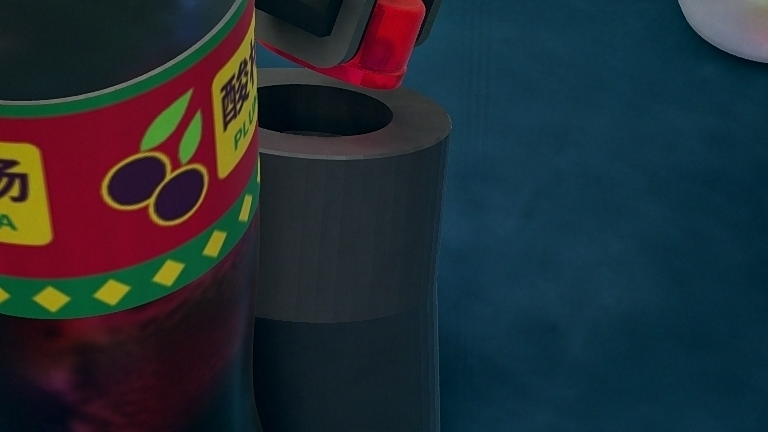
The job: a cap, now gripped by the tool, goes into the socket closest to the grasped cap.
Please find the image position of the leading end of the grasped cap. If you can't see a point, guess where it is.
(324, 56)

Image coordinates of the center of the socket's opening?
(311, 109)

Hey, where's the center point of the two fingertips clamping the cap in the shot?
(343, 9)

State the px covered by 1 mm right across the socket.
5.2

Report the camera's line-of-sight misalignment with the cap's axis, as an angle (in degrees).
76°

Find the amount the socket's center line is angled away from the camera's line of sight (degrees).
72°

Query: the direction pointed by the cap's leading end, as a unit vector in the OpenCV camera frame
[-0.35, 0.89, 0.28]

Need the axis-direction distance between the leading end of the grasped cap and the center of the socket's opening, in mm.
10.9 mm

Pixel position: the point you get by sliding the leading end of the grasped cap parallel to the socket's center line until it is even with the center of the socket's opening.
(320, 110)

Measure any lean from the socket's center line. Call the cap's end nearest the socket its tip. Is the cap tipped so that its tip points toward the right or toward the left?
Its tip points toward the left.

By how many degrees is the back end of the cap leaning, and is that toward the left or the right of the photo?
16°, toward the right.

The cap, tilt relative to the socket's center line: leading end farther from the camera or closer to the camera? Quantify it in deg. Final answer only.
closer, 3°

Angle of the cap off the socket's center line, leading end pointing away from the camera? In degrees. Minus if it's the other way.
-3

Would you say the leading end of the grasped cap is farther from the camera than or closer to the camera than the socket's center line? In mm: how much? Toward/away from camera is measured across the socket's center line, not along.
closer, 0.1 mm
